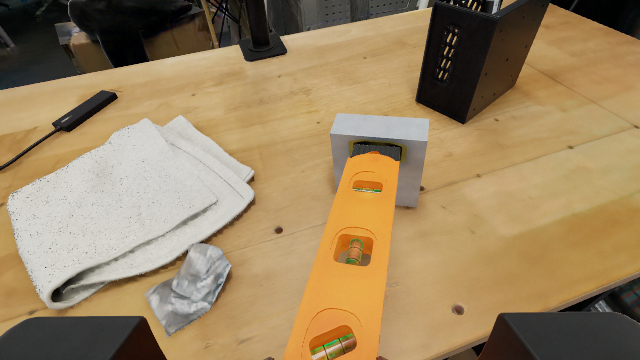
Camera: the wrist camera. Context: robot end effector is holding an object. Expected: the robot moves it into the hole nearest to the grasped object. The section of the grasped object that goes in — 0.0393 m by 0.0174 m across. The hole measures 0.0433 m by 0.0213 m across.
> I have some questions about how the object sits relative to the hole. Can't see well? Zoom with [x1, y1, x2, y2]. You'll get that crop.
[240, 90, 470, 320]
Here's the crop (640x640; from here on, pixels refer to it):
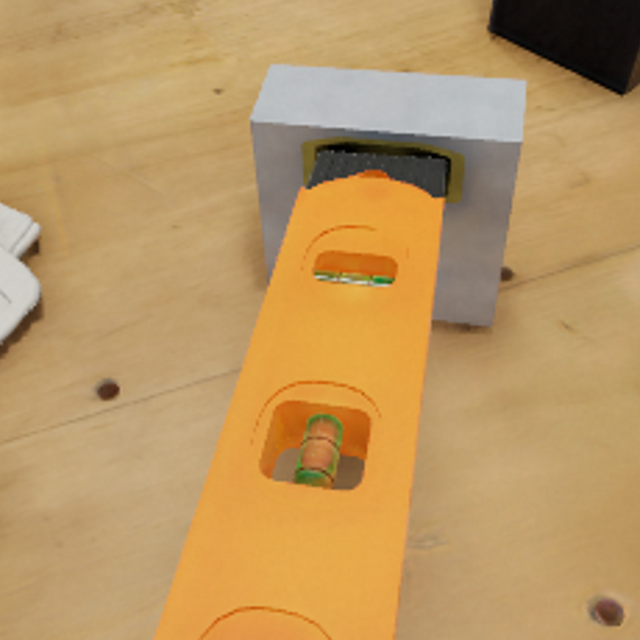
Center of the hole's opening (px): (381, 170)
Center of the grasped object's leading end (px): (381, 164)
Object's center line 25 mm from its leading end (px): (371, 211)
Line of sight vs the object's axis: 34°
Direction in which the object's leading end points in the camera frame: [0.25, -0.62, 0.75]
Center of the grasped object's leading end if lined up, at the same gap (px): (379, 178)
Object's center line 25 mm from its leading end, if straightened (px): (369, 219)
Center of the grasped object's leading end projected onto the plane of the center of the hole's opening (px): (383, 156)
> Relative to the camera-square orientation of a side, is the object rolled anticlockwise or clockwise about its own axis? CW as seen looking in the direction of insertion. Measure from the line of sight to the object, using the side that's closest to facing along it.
Anticlockwise
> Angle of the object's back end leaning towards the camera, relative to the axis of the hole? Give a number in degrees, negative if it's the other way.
8
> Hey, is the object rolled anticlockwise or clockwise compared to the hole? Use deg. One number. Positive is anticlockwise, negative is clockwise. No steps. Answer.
0
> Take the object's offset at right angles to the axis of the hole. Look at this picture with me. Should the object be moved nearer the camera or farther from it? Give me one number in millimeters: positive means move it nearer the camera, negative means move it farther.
-6.0 mm
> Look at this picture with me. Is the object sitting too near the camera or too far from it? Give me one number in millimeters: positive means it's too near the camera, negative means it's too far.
+6.0 mm
